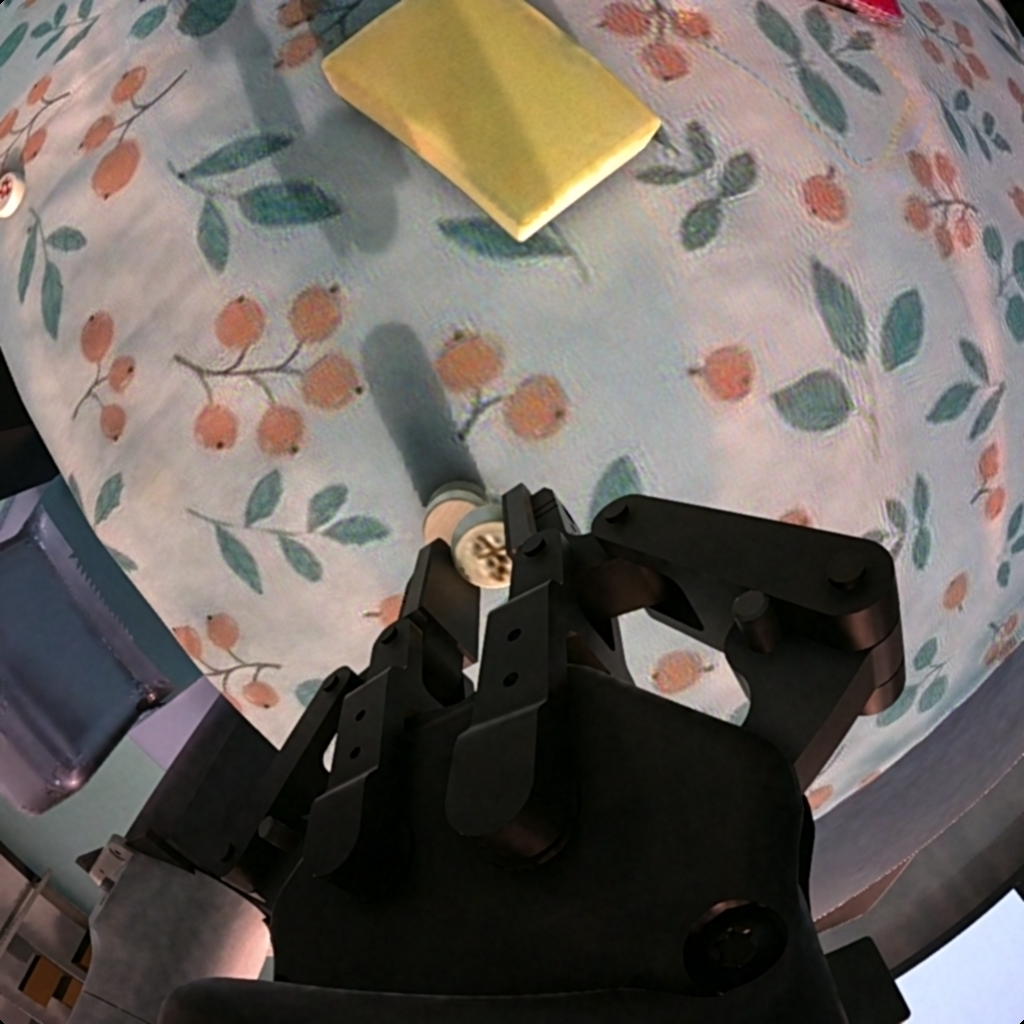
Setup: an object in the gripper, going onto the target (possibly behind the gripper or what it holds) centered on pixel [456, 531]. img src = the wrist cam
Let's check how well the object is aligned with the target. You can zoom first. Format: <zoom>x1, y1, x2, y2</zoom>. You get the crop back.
<zoom>370, 390, 620, 640</zoom>
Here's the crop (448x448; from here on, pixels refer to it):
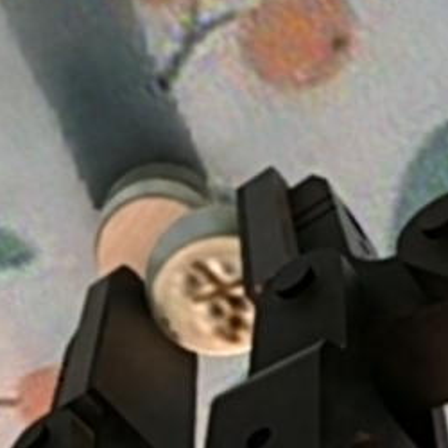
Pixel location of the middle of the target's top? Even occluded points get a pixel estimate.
x=155, y=253
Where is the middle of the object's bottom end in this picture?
x=218, y=266
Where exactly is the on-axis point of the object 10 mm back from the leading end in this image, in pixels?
x=221, y=297
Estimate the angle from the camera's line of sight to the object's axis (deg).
30.4°
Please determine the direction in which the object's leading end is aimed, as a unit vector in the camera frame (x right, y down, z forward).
[-0.08, -0.46, 0.89]
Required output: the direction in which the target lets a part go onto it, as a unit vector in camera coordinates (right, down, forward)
[-0.04, -0.29, 0.96]
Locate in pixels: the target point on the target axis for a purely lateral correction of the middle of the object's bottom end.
x=149, y=283
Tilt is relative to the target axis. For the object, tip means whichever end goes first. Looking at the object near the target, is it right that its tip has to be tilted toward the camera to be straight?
No
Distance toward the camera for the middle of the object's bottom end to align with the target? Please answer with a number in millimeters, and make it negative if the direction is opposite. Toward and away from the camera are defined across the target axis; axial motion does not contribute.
-4
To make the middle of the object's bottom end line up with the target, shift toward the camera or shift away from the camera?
Away
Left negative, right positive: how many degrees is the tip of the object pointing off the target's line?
-3.6°
